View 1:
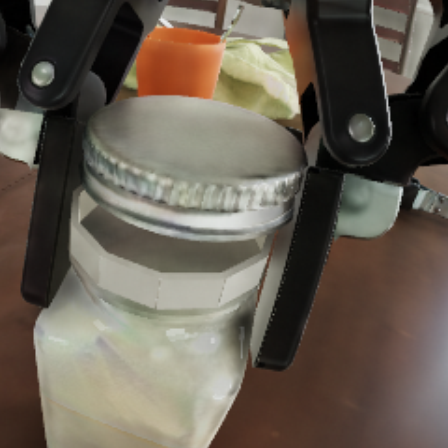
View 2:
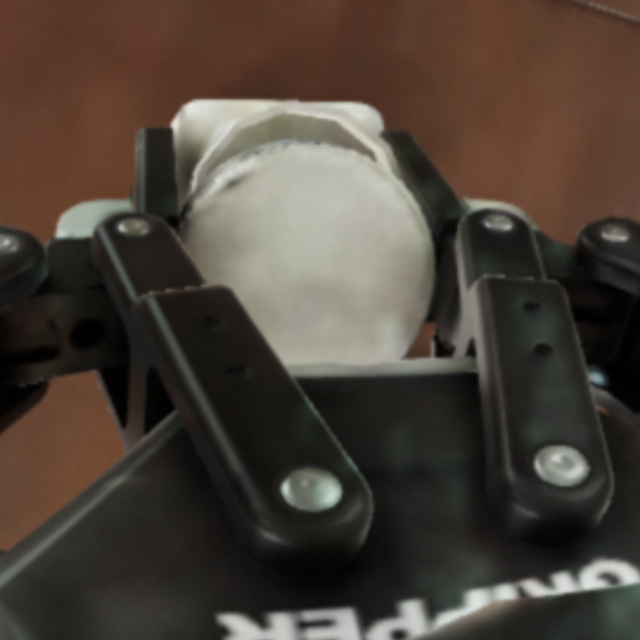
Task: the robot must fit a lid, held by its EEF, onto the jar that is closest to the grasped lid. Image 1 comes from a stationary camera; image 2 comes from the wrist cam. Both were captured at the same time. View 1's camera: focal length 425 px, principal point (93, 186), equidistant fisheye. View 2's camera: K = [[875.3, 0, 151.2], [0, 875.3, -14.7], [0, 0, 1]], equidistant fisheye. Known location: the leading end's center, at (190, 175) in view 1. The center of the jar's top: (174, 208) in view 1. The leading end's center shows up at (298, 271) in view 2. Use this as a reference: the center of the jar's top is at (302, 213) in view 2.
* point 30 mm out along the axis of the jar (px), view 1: (195, 43)
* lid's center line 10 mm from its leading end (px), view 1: (198, 129)
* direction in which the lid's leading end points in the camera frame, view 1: [-0.04, 0.86, 0.50]
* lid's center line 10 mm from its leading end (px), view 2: (309, 278)
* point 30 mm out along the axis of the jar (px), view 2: (343, 224)
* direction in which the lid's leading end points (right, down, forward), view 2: [-0.01, 0.20, 0.98]
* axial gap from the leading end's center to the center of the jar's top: 2.1 mm
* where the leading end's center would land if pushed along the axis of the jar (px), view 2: (295, 269)
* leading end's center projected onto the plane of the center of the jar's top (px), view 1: (189, 185)

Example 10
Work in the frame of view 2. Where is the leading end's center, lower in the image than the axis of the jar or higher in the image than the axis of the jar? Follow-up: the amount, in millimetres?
lower, 9.6 mm

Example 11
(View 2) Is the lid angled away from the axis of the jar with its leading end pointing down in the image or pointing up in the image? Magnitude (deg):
up, 0.7 degrees

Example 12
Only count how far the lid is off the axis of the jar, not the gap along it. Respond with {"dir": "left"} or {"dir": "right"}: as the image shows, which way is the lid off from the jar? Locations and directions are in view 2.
{"dir": "left"}

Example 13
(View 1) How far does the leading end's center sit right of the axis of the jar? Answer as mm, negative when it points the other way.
2.1

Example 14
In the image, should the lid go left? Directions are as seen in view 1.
Yes
